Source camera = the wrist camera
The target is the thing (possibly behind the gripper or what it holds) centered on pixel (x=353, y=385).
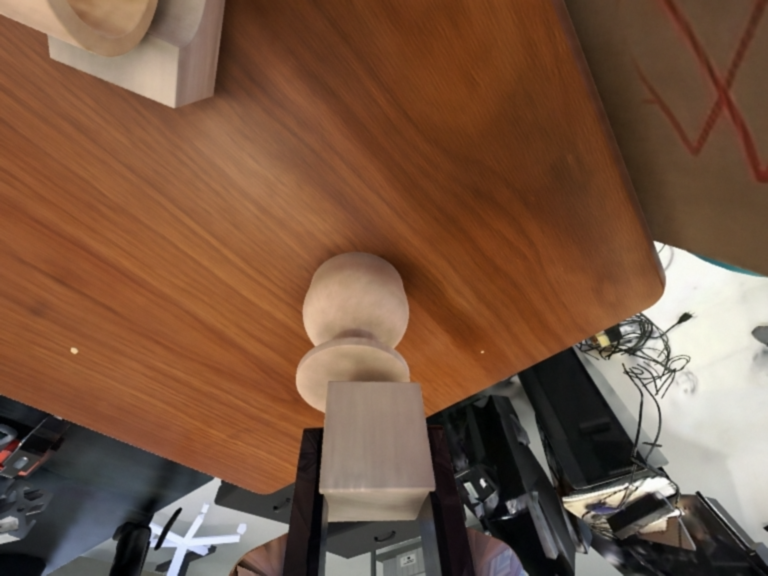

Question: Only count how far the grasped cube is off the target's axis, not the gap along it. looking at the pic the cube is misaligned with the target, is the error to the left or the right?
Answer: to the right
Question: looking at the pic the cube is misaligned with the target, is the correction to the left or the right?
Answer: to the left
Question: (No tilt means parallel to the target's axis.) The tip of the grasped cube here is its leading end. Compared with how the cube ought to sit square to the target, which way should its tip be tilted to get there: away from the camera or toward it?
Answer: Away from the camera
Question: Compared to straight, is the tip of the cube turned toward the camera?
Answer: Yes
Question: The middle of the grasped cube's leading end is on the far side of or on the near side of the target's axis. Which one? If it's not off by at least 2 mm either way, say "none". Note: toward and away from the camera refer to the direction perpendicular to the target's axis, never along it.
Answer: near side
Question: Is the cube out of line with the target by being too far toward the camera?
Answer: Yes
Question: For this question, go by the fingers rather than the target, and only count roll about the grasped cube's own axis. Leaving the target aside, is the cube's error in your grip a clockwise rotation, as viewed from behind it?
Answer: Yes
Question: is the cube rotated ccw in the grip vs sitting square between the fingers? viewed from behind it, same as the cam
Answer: no
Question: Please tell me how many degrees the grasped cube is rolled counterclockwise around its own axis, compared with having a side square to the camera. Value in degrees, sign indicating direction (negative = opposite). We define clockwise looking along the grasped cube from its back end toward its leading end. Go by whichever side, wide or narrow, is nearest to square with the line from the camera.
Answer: -5
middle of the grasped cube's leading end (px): (370, 403)
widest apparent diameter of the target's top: 114 px
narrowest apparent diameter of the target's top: 73 px
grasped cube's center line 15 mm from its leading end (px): (371, 450)
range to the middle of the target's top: 12.4 cm
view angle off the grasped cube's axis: 62°
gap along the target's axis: 9.4 mm
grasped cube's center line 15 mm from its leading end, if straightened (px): (370, 448)
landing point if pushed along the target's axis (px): (370, 380)
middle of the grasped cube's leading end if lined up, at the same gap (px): (352, 408)
